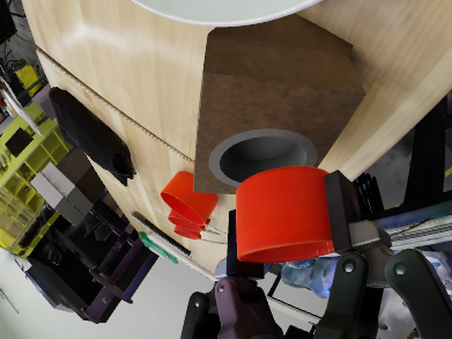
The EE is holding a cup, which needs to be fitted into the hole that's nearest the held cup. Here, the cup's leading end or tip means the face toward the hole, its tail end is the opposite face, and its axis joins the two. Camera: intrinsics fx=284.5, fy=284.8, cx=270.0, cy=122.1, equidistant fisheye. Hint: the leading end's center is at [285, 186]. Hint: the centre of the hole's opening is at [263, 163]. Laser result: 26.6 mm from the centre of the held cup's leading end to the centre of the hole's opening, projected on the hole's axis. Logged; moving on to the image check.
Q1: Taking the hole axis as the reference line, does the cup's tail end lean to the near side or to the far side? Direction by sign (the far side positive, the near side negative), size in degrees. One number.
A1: 5
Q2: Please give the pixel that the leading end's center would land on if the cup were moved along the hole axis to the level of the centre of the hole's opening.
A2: [279, 144]
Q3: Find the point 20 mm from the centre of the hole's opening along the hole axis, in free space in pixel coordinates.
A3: [266, 192]
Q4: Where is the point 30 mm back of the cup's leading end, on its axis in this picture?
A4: [293, 243]
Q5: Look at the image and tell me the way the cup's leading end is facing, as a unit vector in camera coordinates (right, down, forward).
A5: [-0.10, -0.81, 0.58]
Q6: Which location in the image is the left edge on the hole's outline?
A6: [220, 168]
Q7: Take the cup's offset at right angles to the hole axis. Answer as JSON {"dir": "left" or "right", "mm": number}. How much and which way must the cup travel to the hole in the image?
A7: {"dir": "left", "mm": 10.5}
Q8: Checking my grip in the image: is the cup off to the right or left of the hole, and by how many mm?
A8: Right, 10.5 mm
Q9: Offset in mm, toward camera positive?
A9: 17.9 mm
